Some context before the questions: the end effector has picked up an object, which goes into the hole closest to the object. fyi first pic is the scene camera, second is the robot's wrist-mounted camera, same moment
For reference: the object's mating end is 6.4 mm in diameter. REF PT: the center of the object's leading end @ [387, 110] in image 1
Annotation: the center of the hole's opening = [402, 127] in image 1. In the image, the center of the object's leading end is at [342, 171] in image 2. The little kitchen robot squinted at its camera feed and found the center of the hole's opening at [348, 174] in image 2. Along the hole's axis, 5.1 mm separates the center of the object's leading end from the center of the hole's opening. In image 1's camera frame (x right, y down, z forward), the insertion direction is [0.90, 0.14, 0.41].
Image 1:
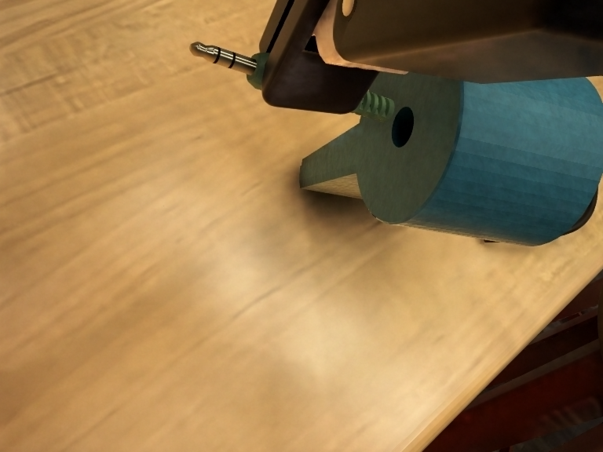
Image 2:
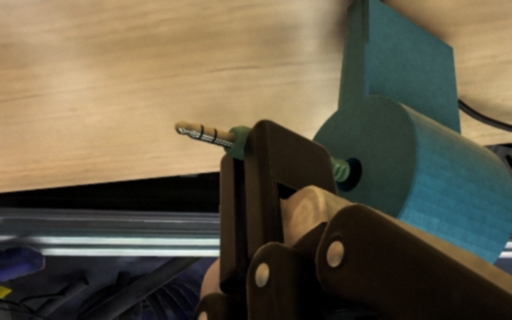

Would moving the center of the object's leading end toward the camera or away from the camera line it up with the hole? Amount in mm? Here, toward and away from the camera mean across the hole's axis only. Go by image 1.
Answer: Away, 0.2 mm
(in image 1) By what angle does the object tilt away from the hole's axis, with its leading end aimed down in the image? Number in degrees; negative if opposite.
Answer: 4
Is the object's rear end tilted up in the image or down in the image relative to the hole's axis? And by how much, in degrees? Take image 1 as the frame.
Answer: Up, 4 degrees
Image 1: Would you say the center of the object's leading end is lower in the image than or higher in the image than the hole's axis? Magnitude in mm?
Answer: Higher, 2.9 mm
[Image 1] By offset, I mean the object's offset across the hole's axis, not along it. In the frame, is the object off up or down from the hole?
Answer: up
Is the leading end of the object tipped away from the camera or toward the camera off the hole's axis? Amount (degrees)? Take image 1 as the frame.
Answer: Away, 5 degrees
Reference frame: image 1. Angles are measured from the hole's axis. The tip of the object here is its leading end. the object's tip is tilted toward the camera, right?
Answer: no
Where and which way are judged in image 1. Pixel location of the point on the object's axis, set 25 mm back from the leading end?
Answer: [298, 81]
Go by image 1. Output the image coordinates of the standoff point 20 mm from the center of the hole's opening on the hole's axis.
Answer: [328, 110]
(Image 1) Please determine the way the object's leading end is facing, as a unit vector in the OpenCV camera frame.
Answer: [0.85, 0.19, 0.50]
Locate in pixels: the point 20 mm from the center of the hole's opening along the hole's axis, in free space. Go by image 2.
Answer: [293, 152]
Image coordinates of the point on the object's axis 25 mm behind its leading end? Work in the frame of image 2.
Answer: [269, 151]
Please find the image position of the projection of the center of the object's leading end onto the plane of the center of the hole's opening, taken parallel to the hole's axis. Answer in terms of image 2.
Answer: [355, 176]
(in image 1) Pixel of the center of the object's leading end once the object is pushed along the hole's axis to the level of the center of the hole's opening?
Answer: [405, 115]
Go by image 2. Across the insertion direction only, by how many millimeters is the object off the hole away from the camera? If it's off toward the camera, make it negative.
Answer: -2.9 mm
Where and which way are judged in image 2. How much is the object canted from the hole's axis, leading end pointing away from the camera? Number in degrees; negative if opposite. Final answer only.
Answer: 5
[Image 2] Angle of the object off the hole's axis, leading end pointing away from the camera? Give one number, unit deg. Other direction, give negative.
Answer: 5
